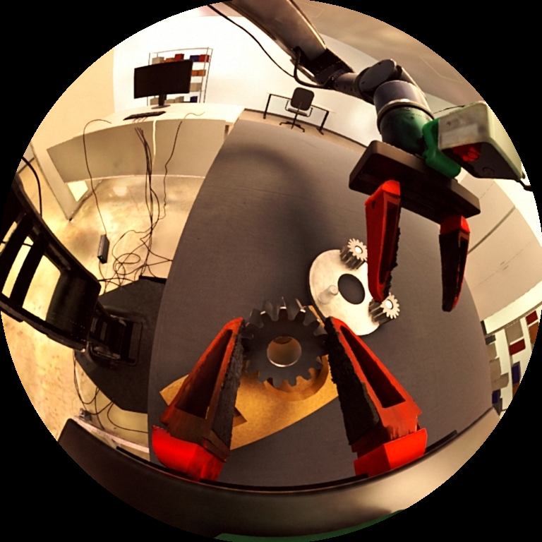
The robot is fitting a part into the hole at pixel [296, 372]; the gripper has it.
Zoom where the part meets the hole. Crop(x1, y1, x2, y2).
crop(180, 230, 390, 440)
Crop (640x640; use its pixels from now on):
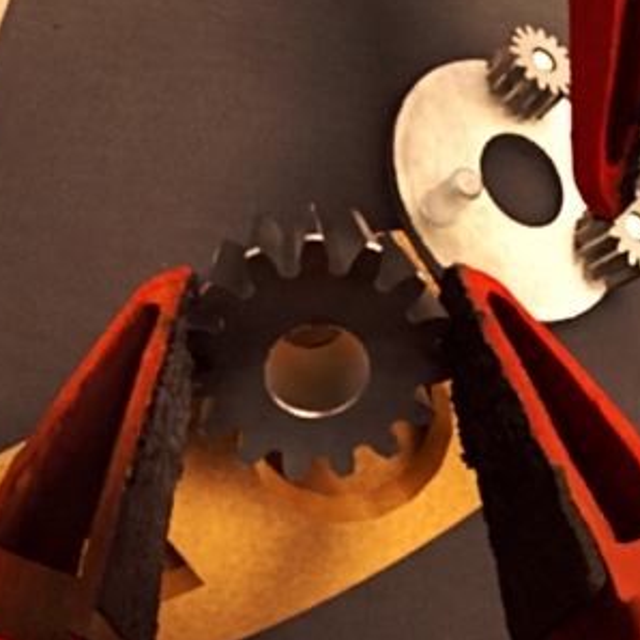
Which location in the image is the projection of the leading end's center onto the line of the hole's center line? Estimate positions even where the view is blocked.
(360,447)
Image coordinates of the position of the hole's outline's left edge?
(248,436)
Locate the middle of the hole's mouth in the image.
(353,434)
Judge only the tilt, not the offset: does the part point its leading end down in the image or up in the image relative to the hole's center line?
Up
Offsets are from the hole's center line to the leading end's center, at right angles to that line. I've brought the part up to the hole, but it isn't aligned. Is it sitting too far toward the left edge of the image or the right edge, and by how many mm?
The left edge, 10 mm
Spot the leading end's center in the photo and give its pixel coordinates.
(309,311)
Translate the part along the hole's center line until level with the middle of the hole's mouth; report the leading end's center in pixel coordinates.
(306,306)
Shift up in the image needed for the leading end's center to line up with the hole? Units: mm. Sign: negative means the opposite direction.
-28
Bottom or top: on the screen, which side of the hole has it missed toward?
top
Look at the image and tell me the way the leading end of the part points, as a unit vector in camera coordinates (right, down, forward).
[0.01, -0.06, 1.00]
